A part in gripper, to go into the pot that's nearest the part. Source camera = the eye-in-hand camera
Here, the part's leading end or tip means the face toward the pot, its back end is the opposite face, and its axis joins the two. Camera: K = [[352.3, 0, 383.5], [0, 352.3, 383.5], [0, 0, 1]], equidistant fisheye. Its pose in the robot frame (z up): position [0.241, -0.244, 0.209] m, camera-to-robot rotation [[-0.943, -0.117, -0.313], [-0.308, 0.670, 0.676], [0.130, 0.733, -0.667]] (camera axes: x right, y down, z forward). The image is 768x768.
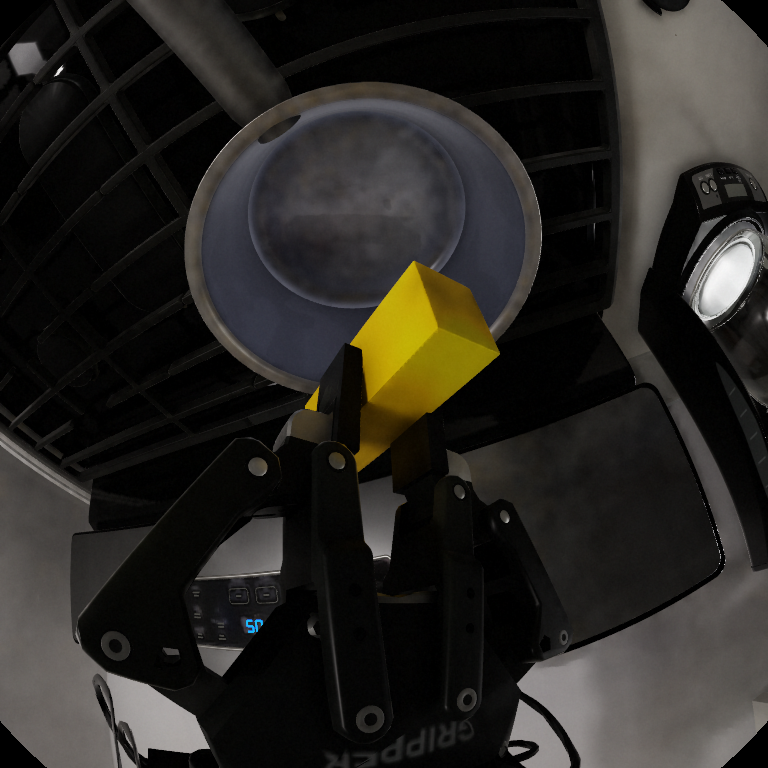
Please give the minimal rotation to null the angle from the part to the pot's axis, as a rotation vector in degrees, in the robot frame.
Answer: [6, 3, 0]
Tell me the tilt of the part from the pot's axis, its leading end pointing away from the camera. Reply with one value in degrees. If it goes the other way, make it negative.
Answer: -6
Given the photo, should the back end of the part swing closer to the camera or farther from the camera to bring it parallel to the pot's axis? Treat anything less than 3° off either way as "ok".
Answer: closer
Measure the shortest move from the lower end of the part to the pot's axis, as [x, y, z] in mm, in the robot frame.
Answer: [3.3, -14.2, 0.0]
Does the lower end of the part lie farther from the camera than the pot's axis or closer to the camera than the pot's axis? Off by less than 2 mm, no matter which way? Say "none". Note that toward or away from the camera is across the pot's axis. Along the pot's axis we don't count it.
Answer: farther
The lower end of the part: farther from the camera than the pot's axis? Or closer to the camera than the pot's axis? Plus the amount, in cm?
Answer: farther, 1.43 cm
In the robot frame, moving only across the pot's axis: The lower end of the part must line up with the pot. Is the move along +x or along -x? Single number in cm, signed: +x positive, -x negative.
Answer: 0.33
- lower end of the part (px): (375, 354)
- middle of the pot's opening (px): (368, 275)
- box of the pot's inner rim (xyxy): [192, 92, 531, 393]
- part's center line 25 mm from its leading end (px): (384, 411)
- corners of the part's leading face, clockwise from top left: (413, 259), (470, 288), (351, 415), (304, 405)
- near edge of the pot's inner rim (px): (336, 93)
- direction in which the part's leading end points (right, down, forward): [-0.14, -0.80, 0.58]
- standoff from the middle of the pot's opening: 3.35 cm
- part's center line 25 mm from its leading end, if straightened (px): (384, 407)
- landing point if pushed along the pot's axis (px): (366, 303)
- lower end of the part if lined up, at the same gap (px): (378, 323)
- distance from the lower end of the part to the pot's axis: 1.46 cm
